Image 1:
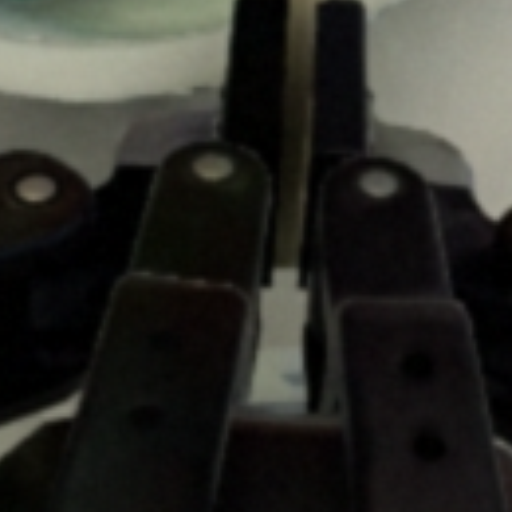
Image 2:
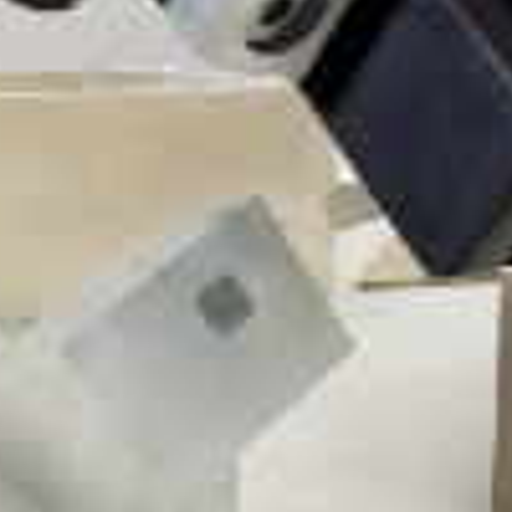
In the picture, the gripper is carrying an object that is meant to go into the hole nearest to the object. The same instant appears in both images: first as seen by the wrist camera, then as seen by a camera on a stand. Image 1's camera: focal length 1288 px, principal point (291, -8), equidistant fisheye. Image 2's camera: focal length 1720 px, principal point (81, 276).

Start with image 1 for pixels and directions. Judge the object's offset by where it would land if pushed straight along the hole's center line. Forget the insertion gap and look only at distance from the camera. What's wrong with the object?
Too close to the camera.
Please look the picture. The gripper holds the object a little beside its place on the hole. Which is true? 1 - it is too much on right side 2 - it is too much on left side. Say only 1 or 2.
2
